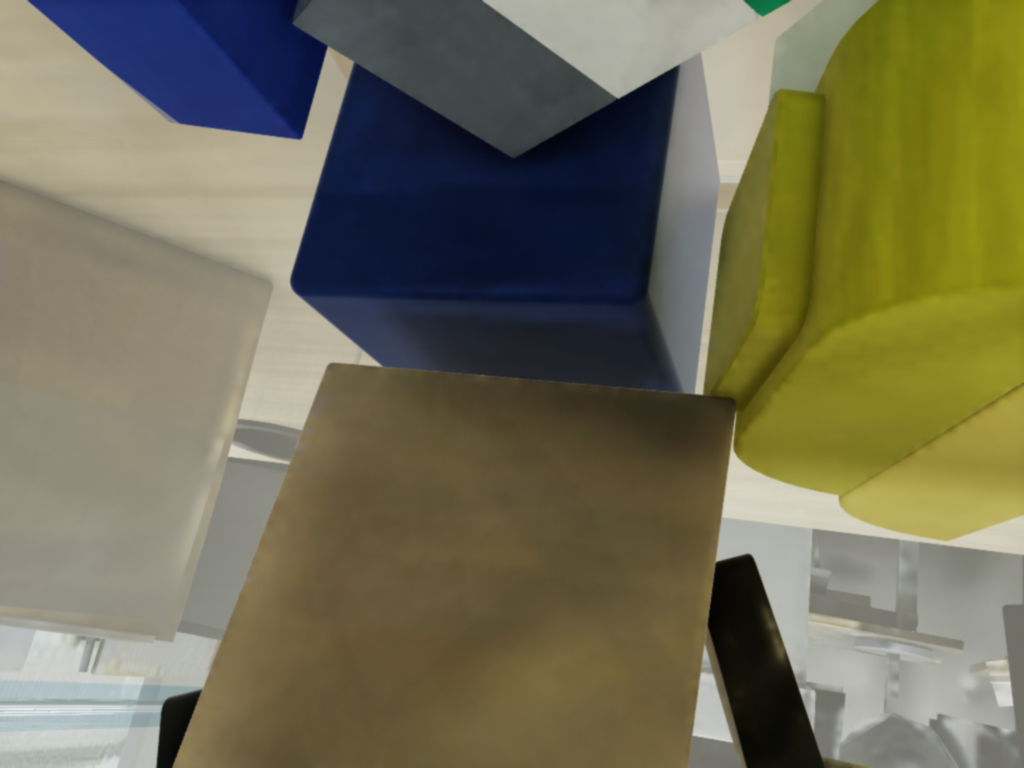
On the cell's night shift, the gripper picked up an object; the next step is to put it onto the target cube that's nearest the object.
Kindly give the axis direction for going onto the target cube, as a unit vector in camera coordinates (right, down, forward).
[0.18, -0.93, 0.31]
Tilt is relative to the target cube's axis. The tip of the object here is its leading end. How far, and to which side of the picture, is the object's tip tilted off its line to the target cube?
2° to the right
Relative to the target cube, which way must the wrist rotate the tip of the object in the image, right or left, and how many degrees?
Left, 2 degrees
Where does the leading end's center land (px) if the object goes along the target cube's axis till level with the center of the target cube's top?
[555, 375]
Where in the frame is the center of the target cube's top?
[507, 367]
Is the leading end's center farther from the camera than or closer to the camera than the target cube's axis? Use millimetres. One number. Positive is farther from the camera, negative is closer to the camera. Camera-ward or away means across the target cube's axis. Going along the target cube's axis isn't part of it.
-0.4
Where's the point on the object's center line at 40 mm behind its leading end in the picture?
[482, 745]
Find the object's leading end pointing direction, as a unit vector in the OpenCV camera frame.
[0.20, -0.89, 0.42]
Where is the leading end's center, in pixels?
[540, 459]
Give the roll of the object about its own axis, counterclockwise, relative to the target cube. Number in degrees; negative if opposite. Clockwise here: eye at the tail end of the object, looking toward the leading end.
-9
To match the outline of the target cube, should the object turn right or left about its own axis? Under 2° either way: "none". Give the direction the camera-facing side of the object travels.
left
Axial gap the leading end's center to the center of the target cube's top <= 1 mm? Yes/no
no
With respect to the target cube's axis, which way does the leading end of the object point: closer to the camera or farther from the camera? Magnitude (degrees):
farther, 6°
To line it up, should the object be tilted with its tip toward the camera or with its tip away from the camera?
Tilt it 6° with its tip toward the camera.
